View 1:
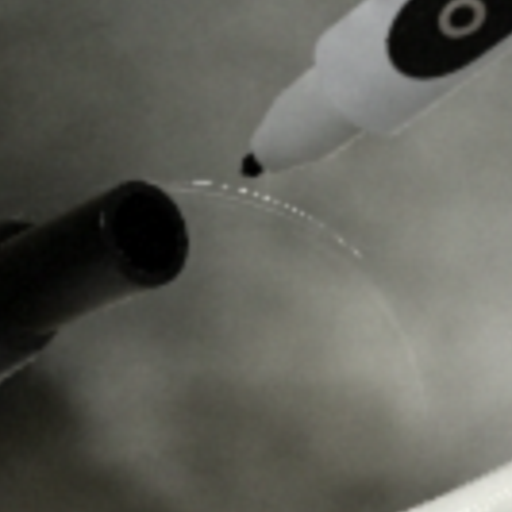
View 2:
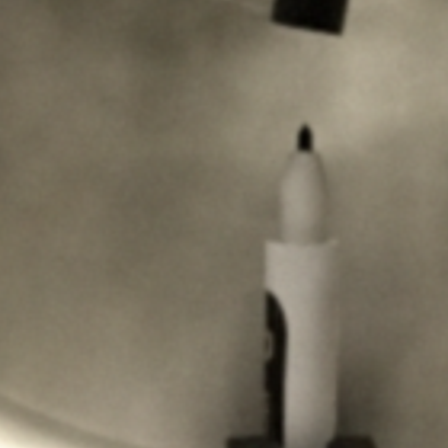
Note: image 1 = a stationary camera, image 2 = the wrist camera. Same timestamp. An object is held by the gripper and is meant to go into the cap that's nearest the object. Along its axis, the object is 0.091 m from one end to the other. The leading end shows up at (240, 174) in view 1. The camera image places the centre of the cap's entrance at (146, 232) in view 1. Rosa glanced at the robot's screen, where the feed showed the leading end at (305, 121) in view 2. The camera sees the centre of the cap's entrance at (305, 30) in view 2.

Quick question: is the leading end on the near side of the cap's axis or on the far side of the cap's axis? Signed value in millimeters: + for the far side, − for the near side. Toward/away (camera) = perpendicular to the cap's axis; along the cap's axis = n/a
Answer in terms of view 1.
2
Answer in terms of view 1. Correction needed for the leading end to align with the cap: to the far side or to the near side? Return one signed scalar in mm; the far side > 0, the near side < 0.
-2
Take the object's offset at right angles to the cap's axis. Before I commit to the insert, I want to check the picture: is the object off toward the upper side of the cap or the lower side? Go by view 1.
It's off toward the upper side in the picture.
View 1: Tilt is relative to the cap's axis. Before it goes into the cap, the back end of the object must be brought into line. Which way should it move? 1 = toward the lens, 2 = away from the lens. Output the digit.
1
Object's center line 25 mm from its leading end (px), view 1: (438, 24)
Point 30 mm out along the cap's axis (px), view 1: (379, 126)
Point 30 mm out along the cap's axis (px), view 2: (265, 249)
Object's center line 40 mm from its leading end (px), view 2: (298, 416)
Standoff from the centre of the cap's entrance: 12 mm
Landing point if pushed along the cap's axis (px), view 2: (321, 33)
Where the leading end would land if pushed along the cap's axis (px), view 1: (155, 214)
